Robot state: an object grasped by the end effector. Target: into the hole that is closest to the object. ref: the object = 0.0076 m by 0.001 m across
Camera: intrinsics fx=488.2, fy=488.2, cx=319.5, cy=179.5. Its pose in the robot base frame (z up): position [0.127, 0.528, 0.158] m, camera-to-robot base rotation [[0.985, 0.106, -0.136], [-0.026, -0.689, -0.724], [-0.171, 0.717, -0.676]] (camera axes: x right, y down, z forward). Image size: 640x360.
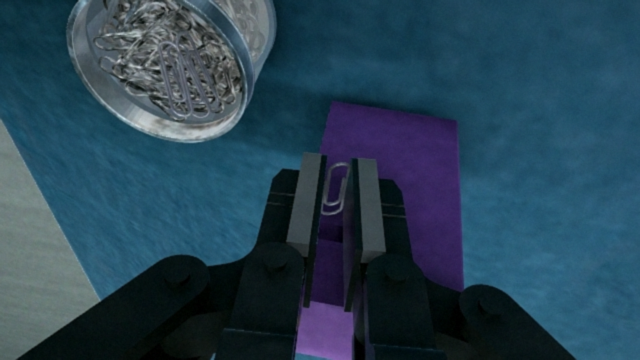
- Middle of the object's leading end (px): (330, 214)
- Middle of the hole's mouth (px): (335, 233)
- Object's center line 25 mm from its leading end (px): (337, 171)
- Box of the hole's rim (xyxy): [313, 221, 357, 245]
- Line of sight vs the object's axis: 29 deg
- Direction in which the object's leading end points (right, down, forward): [-0.06, 0.54, 0.84]
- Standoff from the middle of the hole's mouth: 0.9 mm
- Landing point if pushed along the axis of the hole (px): (330, 215)
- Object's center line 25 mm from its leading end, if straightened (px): (337, 158)

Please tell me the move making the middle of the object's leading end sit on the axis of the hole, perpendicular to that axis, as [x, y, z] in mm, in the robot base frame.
[2.7, -0.3, 6.5]

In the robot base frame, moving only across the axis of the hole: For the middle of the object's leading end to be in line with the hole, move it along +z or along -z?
+z

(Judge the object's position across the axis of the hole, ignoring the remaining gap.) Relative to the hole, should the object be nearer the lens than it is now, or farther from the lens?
Nearer

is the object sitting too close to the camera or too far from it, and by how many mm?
too far from the camera, 6.6 mm

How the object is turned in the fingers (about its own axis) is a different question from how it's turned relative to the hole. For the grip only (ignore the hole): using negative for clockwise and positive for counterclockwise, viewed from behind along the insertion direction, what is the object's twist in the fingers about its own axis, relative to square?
15°

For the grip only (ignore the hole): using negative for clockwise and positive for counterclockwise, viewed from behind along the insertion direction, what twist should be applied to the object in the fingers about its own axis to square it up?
-15°

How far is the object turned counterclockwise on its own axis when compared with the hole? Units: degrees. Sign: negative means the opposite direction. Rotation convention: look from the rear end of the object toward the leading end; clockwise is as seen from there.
20

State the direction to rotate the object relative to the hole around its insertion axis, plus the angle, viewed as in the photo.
clockwise, 20°

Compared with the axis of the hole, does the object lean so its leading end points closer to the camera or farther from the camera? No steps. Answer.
Farther

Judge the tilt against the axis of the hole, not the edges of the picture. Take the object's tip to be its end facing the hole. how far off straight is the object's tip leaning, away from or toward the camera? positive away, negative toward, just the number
+10°

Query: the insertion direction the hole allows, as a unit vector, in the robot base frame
[-0.09, -1.00, 0.00]

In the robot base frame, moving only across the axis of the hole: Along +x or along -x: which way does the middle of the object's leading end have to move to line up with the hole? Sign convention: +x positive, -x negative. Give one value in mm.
2.7

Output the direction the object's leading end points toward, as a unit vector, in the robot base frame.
[-0.12, -0.98, -0.17]
